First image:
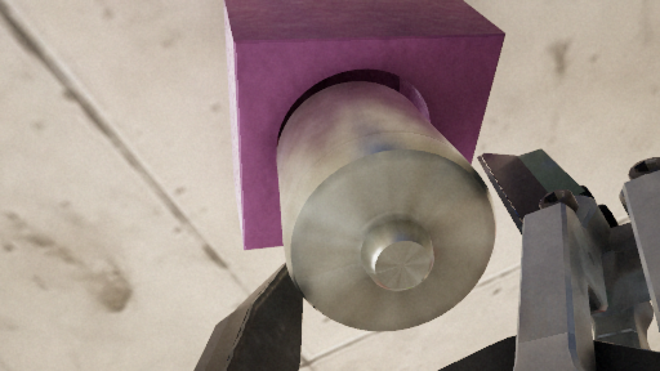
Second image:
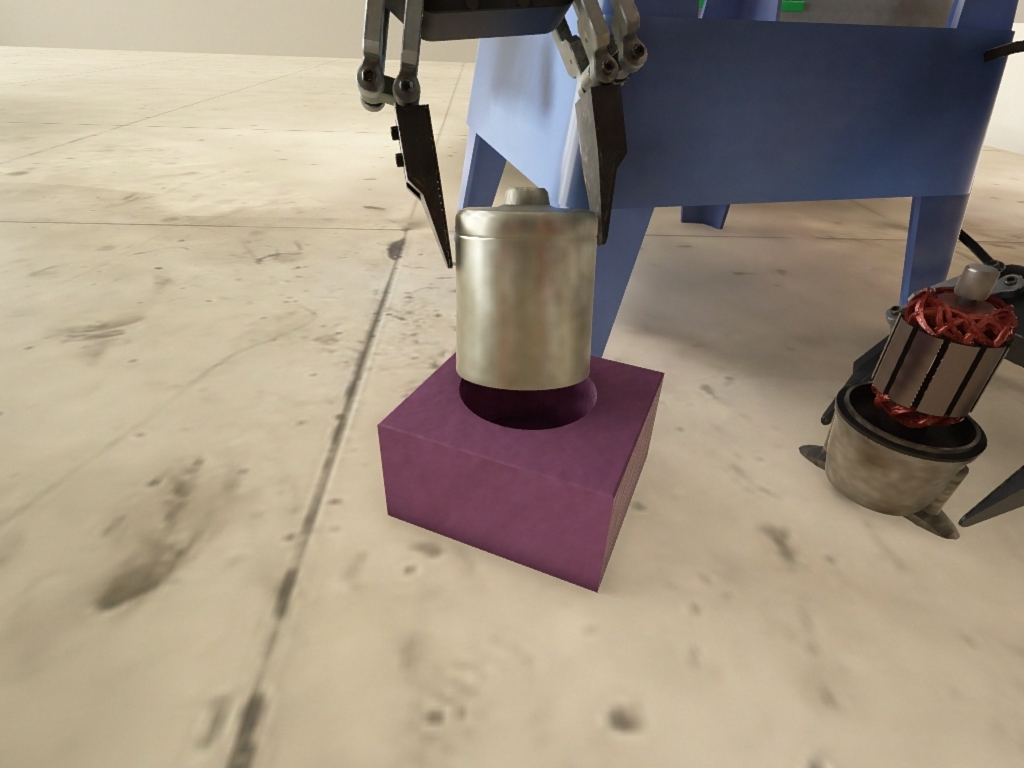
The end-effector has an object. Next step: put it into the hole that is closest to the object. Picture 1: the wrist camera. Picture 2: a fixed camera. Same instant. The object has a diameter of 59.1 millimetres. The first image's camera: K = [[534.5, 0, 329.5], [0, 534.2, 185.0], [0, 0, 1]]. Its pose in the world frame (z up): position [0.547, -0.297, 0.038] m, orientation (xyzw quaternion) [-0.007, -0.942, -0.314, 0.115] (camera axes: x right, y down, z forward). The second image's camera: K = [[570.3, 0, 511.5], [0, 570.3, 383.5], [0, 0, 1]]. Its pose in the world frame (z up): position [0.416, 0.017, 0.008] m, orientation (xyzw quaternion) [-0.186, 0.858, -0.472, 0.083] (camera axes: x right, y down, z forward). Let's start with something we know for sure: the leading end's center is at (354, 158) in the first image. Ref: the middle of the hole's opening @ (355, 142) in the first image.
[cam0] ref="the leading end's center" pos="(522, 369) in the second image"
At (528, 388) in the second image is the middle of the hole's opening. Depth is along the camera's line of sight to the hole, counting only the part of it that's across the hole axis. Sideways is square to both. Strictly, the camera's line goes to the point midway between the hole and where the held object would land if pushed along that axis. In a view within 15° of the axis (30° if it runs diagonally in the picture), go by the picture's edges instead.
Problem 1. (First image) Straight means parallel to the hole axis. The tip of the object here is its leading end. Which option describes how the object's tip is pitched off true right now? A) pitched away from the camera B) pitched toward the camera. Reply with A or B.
A
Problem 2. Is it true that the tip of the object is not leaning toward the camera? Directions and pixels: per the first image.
Yes
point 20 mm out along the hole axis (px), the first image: (369, 171)
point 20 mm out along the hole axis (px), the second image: (530, 349)
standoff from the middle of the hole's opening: 0.0097 m
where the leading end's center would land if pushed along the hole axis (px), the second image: (521, 387)
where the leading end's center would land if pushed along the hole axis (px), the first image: (348, 144)
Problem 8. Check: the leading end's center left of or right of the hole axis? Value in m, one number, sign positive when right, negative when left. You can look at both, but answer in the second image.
-0.0028
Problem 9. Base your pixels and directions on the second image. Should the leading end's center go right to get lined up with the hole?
yes
